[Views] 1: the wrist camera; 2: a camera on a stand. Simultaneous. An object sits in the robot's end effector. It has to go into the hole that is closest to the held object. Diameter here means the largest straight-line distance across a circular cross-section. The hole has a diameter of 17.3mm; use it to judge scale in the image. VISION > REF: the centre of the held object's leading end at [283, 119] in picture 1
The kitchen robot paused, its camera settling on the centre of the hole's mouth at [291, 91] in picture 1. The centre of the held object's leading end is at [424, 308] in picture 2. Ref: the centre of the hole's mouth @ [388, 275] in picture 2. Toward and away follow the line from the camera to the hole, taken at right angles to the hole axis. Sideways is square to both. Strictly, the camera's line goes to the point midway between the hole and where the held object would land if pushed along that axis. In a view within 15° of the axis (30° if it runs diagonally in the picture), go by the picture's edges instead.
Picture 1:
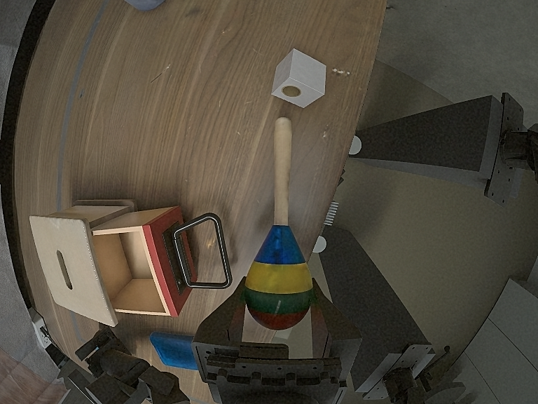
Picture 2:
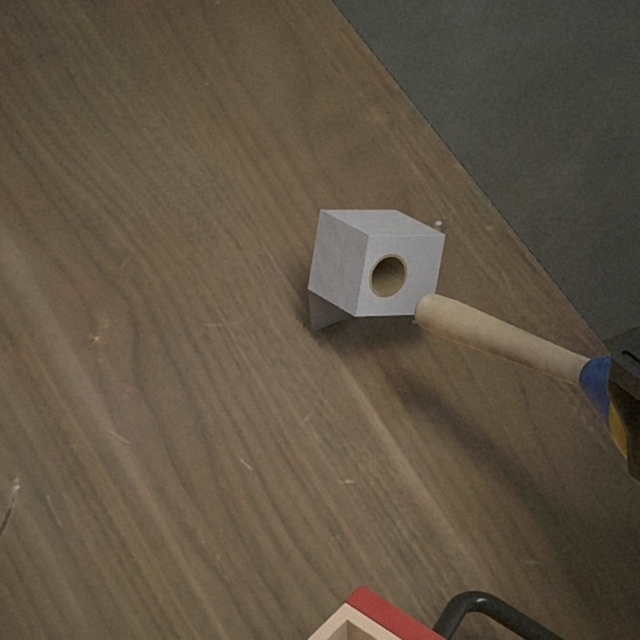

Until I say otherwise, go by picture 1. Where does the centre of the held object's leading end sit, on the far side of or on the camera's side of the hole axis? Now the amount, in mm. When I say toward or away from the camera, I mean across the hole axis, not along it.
3.1 mm to the far side
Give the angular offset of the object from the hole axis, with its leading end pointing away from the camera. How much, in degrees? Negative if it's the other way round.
0
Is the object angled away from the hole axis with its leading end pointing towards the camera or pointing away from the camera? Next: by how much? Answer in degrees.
0°
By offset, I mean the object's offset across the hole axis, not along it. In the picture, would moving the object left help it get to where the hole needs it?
No
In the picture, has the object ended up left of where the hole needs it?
Yes
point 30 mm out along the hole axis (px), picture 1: [287, 116]
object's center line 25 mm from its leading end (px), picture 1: [282, 143]
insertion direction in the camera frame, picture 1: [0.15, -0.98, 0.13]
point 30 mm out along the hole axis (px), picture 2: [426, 297]
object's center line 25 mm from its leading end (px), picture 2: [463, 324]
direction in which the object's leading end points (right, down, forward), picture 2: [-0.62, -0.27, 0.74]
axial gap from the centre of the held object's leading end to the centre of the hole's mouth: 32.4 mm
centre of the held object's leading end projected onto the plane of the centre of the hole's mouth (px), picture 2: [382, 285]
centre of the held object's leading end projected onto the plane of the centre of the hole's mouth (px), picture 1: [287, 92]
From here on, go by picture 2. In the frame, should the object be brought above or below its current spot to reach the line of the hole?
Above
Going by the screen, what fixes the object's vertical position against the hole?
Bring it higher
